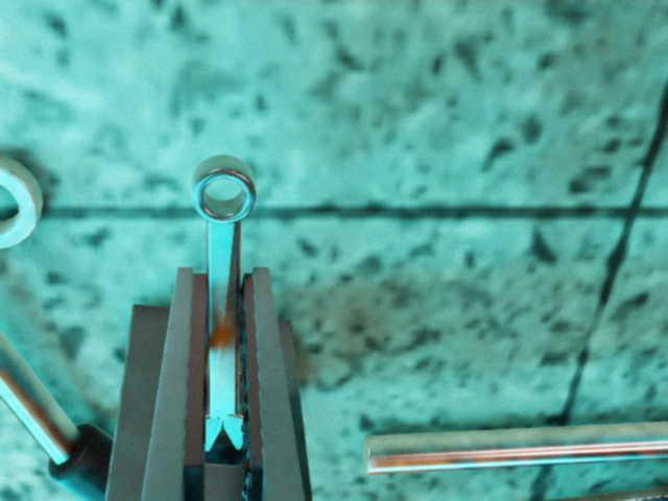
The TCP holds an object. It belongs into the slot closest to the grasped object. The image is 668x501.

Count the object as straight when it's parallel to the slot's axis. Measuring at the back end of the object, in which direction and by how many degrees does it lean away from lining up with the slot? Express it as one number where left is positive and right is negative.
+8.7°
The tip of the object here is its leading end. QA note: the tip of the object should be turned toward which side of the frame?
Left
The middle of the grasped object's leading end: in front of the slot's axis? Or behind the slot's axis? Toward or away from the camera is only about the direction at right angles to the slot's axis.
in front
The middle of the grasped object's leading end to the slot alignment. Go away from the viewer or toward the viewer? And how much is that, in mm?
away, 2.3 mm
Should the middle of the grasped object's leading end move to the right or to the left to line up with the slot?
right
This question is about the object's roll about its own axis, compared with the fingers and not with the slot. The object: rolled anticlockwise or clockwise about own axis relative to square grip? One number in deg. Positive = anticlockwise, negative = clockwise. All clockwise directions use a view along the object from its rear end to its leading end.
1.5
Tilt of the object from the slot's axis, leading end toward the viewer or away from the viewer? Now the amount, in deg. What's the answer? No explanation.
toward, 0.1°
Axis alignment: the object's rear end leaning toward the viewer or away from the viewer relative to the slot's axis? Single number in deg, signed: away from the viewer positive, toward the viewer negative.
0.1
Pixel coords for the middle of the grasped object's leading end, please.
[222, 444]
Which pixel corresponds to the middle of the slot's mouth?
[234, 455]
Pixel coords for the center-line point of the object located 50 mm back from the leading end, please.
[222, 283]
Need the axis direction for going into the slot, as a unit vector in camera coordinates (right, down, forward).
[-0.23, 0.81, 0.53]
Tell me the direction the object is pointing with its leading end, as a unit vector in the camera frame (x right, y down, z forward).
[-0.08, 0.84, 0.54]
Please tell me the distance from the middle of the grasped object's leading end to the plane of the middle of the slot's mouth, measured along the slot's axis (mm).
5.4 mm
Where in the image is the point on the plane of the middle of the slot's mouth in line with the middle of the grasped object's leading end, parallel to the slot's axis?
[219, 459]
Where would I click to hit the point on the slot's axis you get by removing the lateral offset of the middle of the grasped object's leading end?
[237, 440]
